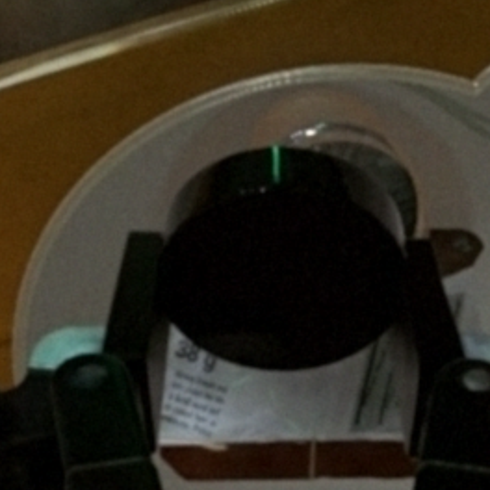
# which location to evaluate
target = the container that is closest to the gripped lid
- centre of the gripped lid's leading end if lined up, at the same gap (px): (351, 272)

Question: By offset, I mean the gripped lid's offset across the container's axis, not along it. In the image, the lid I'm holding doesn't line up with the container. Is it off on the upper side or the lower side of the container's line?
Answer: upper
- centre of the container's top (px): (334, 215)

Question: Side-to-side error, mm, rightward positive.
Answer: -12.9 mm

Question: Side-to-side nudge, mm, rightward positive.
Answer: 12.9 mm

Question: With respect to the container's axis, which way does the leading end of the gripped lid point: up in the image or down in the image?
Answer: up

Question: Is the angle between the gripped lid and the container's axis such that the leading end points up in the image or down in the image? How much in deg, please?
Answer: 25.2 degrees up
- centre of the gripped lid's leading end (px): (282, 244)
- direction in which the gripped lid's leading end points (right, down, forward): [-0.07, -0.53, 0.85]
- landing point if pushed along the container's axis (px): (279, 192)
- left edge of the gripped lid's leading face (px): (162, 243)

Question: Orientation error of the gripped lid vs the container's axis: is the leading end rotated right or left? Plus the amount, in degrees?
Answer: 1.1 degrees right

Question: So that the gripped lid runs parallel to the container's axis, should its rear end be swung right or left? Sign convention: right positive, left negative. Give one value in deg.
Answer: +1.1
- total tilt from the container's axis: 25.3 degrees
